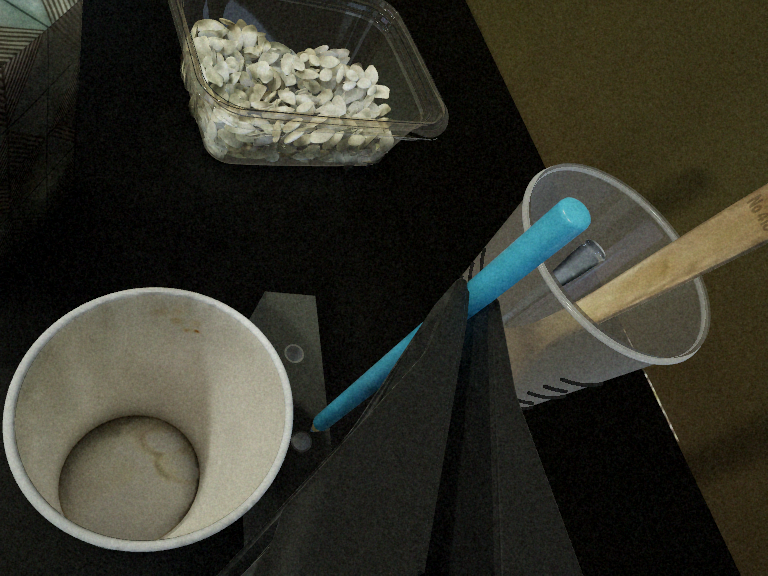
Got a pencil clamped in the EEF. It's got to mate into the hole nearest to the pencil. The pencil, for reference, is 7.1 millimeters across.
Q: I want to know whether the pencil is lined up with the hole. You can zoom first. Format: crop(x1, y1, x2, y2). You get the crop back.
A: crop(250, 390, 350, 490)
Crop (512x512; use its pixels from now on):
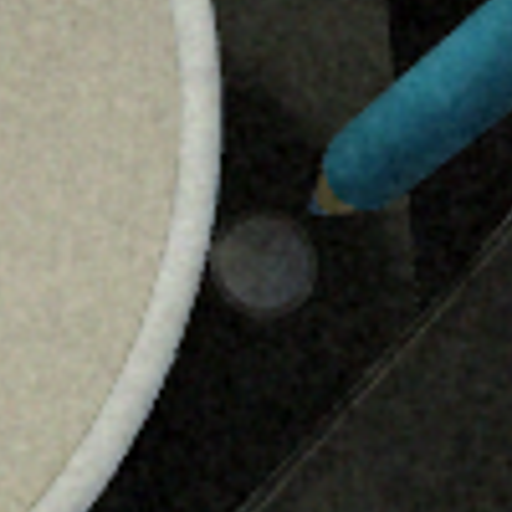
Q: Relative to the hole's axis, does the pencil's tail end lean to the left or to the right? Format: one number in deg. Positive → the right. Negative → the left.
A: -3
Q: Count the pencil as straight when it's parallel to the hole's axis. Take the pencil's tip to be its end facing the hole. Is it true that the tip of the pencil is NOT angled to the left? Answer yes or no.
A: yes
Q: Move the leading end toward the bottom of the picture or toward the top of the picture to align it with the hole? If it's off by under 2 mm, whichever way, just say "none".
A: none
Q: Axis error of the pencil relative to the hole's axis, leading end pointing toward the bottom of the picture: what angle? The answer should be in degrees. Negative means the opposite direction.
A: -4
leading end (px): (315, 208)
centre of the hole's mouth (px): (263, 262)
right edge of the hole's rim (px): (306, 268)
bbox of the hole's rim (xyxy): [219, 217, 307, 308]
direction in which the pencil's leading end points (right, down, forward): [-0.38, 0.43, 0.82]
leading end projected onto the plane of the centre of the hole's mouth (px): (255, 262)
